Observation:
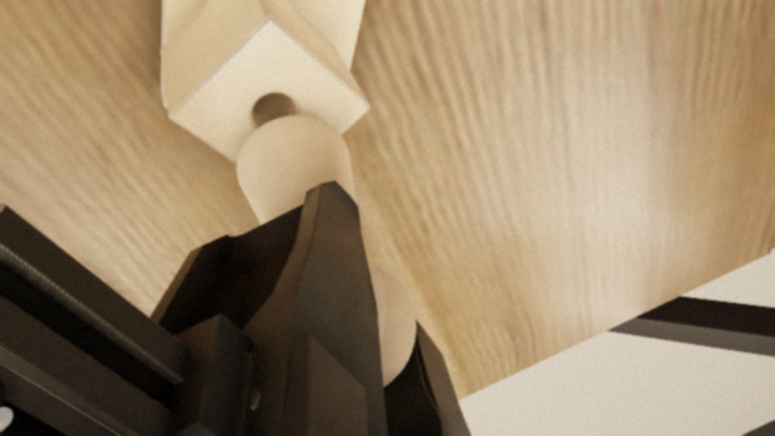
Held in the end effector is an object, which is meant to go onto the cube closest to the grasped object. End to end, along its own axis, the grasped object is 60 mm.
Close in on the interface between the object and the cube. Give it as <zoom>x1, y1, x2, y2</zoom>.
<zoom>70, 0, 460, 390</zoom>
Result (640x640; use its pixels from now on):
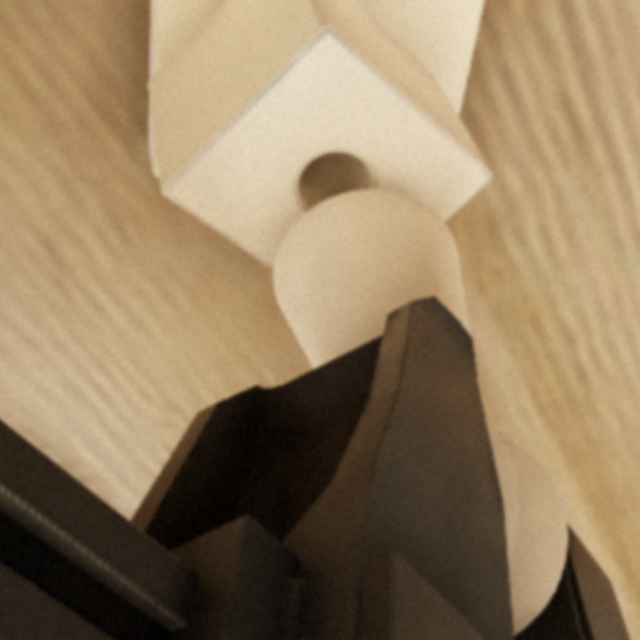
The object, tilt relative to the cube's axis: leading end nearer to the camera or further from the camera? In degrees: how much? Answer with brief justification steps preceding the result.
If it were straight, the object would be seen about 37° from end-on
It's seen about 31° from end-on
Its rear end leans 37 - 31 = 6° nearer to the camera, so its leading end points further from the camera
Answer: further, 6°
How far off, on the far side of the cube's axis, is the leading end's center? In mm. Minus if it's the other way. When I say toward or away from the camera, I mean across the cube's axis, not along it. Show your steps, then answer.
Leading end at [367, 272], cube at [336, 186]
Gap along the axis ≈ 3.5 mm
Pushed straight on, it lands at [362, 257]
Its miss has a component of 75.1 px further from the camera
Scale that way ≈ 6.43 px/mm
Offset = 75.1 / 6.43 = 11.7 mm
Answer: 11.7
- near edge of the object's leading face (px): [339, 192]
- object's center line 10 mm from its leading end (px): [380, 311]
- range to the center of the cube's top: 12.8 cm
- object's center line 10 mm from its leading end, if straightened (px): [383, 319]
